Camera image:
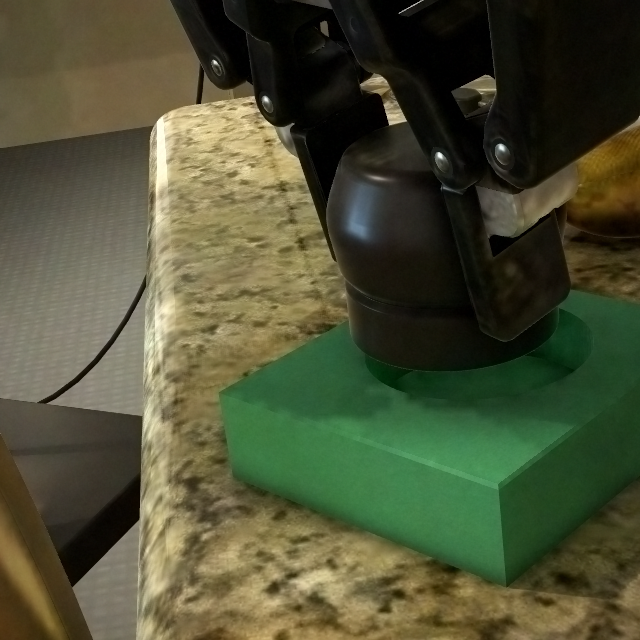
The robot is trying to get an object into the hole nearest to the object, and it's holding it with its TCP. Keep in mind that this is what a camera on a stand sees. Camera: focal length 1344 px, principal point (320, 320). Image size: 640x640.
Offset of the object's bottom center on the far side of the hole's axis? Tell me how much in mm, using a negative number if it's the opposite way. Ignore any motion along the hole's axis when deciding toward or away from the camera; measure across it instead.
-6.8

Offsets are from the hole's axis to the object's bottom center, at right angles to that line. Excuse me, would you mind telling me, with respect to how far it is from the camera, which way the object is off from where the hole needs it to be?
Too near the camera

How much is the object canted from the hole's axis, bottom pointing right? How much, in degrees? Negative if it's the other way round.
-1

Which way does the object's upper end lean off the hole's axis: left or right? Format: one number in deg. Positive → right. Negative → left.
1

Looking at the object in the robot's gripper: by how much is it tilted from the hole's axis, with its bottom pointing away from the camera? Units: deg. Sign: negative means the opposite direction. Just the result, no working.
1

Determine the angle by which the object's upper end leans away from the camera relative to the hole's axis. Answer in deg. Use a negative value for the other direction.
-1

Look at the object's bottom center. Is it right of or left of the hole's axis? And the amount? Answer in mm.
Left, 5.1 mm

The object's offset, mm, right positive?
-5.1 mm
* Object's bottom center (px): (453, 324)
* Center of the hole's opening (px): (477, 345)
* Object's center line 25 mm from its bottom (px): (447, 222)
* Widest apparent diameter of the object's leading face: 209 px
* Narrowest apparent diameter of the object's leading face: 91 px
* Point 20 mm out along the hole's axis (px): (471, 266)
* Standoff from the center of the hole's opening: 9.1 mm
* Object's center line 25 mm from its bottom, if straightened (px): (444, 221)
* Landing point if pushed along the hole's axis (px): (457, 360)
